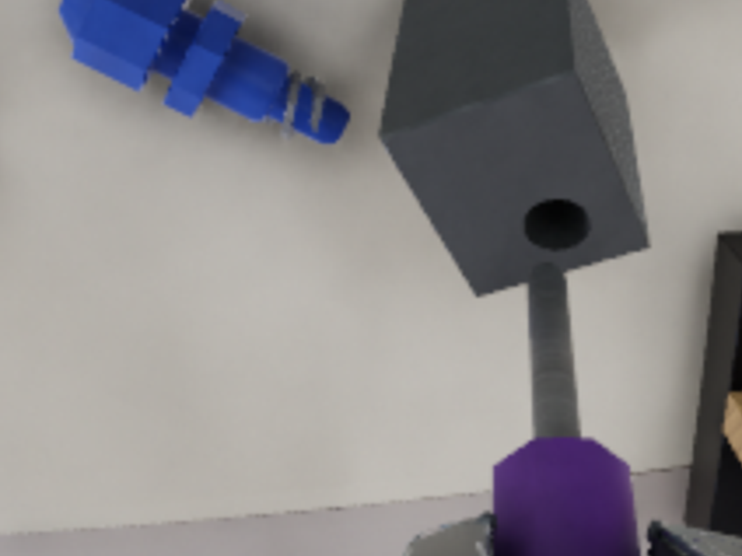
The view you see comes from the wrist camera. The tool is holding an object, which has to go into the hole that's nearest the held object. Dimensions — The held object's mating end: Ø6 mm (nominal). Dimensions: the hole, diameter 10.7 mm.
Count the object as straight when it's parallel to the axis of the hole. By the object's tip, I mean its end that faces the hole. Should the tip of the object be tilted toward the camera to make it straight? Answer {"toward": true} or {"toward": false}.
{"toward": true}
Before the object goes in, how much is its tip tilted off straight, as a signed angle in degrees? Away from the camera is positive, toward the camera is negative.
+6°
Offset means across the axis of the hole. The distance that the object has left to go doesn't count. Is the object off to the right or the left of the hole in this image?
The left
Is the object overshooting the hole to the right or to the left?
left
